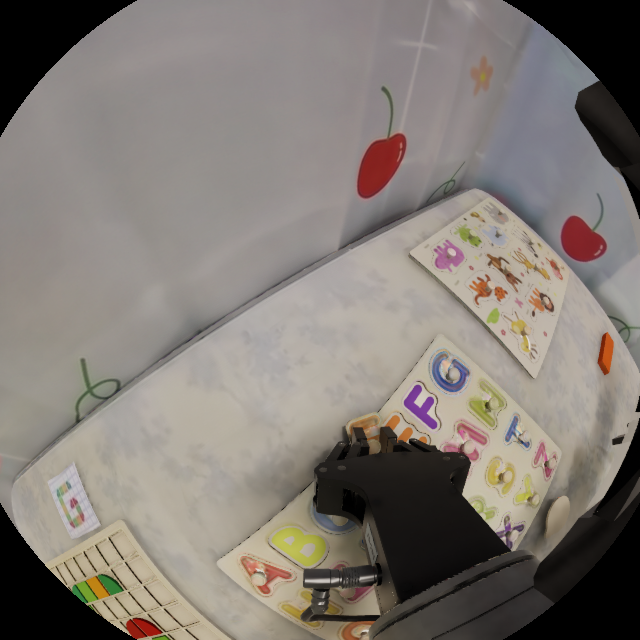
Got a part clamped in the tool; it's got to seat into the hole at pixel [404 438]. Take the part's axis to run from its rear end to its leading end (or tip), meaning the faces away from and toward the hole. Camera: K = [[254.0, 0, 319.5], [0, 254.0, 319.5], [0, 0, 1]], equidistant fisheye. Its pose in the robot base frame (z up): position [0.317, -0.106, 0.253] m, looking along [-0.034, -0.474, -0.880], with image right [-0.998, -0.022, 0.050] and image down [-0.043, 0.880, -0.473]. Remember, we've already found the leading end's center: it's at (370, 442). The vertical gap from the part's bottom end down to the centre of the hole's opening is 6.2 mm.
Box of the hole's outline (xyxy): [372, 407, 434, 468]
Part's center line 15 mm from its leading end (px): (375, 443)
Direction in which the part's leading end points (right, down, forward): [-0.03, 0.40, 0.92]
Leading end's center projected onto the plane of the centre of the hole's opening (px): (369, 442)
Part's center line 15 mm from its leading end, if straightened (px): (375, 441)
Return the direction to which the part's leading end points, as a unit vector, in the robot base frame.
[-0.01, -0.08, -1.00]
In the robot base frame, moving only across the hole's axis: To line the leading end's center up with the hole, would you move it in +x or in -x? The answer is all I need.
-x
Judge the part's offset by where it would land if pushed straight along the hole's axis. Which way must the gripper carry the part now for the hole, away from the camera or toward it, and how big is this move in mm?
Away from the camera, 31.1 mm.
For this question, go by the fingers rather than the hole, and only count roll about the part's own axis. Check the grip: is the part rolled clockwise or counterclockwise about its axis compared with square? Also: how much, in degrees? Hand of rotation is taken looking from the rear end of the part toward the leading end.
Counterclockwise, 20°
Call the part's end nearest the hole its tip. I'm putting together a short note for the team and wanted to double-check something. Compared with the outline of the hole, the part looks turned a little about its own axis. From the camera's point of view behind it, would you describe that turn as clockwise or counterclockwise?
Clockwise
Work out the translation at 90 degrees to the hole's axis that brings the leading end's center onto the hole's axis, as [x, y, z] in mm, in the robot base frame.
[-31.1, -1.8, 0.0]
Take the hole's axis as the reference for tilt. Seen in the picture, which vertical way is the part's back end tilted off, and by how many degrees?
Down, 5°
